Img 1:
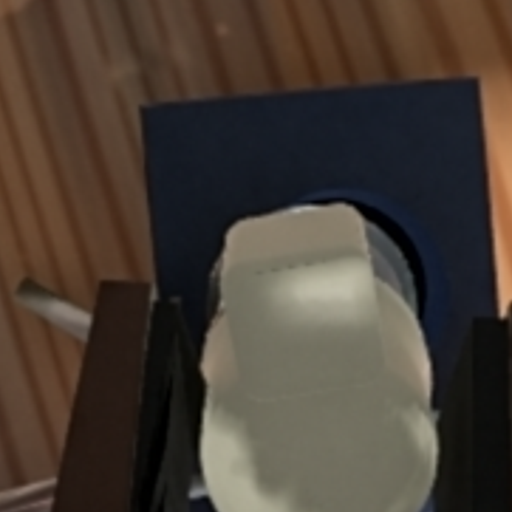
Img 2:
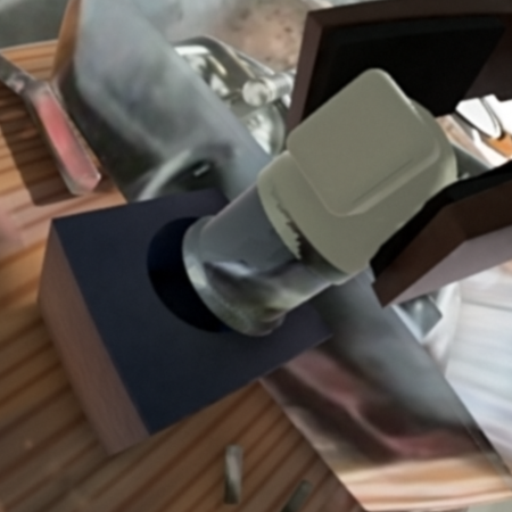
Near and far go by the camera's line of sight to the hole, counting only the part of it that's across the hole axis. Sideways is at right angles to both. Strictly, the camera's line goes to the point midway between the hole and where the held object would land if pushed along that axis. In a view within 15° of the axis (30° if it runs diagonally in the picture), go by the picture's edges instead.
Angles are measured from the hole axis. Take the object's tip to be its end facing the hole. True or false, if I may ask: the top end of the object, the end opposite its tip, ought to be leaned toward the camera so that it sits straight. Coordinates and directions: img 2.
True

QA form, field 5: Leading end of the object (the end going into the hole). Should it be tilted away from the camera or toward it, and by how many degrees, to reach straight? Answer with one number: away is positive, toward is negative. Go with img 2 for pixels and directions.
16.7°

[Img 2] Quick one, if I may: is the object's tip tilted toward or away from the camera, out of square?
Toward

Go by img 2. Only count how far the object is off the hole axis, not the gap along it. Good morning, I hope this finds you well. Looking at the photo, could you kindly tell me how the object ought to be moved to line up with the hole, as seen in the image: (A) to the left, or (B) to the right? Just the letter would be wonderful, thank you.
A

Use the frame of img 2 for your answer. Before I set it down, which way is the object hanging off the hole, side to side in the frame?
Right

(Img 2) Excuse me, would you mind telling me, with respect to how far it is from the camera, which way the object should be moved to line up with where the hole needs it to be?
Farther from the camera

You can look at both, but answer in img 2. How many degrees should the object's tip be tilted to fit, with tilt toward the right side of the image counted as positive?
9.0°

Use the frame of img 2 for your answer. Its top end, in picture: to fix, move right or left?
left

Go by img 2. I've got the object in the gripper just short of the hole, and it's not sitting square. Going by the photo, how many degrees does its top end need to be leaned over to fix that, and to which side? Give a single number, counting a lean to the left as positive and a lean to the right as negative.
9.0°
